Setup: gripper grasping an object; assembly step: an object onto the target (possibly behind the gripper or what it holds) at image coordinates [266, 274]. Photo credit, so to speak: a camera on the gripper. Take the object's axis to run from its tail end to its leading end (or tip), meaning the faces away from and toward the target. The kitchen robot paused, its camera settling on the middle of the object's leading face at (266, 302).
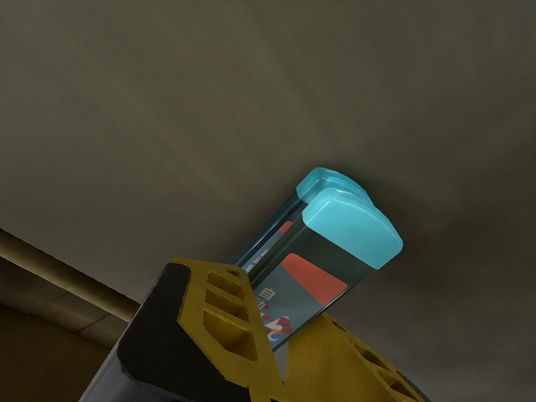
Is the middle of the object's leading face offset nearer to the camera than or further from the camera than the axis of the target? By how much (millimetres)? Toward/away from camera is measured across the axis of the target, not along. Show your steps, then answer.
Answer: Leading end at (266, 302), target at (266, 274)
Gap along the axis ≈ 16.2 mm
Pushed straight on, it lands at (265, 269)
Its miss has a component of 5.4 px nearer to the camera
Scale that way ≈ 1.39 px/mm
Offset = 5.4 / 1.39 = 3.9 mm
So: nearer, 3.9 mm
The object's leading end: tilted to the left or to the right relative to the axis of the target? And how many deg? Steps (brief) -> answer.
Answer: Leading end at (266, 302)
10 mm back along its center line: (265, 324)
If it were straight, that would be at (267, 327)
The difference has a component of 1.9 px to the left
At about 2.72 px/mm, that's 1.9 / 2.72 = 0.7 mm
Its tail end leans asin(0.7 / 10) = 4° that way, so its leading end points to the right
So: right, 4°
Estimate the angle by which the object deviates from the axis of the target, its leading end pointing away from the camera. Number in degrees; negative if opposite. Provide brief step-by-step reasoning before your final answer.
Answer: Leading end at (266, 302)
10 mm back along its center line: (265, 324)
If it were straight, that would be at (267, 327)
The difference has a component of 2.0 px nearer to the camera
At about 1.38 px/mm, that's 2.0 / 1.38 = 1.4 mm
Its tail end leans asin(1.4 / 10) = 8° that way, so its leading end points further from the camera
So: 8
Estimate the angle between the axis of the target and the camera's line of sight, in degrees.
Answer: 53°
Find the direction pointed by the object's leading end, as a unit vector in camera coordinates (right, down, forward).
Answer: [0.04, -0.48, 0.88]
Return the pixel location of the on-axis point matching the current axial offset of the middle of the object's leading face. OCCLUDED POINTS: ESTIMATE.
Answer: (267, 307)
